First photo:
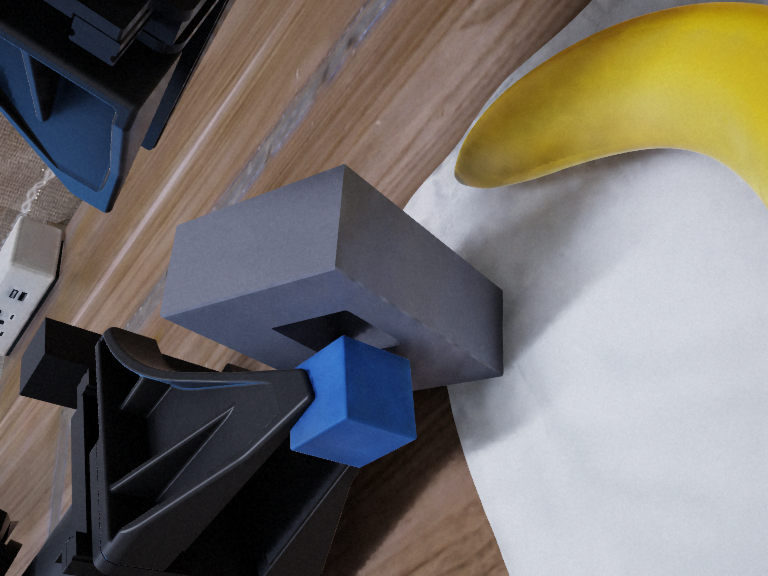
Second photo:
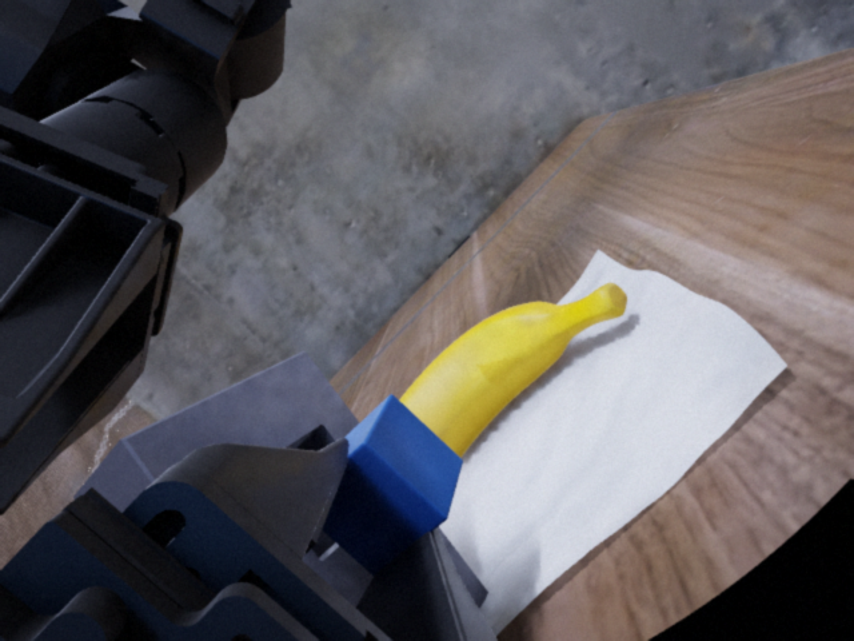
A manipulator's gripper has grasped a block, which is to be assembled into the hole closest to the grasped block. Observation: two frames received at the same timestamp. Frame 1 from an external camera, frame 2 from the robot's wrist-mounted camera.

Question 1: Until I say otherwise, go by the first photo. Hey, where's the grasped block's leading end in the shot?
(350, 364)

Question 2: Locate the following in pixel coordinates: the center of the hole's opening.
(338, 336)

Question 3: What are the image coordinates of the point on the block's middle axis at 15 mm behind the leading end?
(352, 410)

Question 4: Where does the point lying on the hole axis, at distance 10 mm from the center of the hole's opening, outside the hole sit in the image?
(335, 368)

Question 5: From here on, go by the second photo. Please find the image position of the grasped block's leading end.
(350, 511)

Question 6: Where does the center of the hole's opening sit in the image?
(321, 487)

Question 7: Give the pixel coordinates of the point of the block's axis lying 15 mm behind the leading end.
(389, 477)

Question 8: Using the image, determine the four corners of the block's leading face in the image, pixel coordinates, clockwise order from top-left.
(329, 451), (399, 515), (374, 578), (293, 506)

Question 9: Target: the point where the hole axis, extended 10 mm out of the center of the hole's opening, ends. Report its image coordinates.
(343, 470)

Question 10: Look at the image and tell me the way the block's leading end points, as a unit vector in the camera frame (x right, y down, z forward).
[-0.67, 0.65, 0.37]

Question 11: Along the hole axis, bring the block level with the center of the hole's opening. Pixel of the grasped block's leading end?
(338, 520)

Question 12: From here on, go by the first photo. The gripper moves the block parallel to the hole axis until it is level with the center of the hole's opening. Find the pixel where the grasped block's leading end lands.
(351, 347)

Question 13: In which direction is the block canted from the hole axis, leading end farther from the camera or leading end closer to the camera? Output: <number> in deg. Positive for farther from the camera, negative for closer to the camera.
9.4

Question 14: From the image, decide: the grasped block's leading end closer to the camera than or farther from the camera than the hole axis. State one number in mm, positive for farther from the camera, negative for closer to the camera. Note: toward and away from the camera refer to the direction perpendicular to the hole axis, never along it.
8

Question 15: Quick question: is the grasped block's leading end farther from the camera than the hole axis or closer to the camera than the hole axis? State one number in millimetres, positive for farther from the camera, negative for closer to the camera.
8

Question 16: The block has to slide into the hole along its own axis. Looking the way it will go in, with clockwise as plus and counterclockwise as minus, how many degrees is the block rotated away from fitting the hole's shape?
-13.9°

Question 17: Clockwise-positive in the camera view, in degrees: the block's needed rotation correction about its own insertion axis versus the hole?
13.9°

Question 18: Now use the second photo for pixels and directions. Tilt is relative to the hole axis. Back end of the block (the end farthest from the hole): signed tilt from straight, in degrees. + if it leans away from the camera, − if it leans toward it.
10.7°

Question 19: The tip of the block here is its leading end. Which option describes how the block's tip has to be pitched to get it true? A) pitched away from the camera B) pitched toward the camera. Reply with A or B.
A
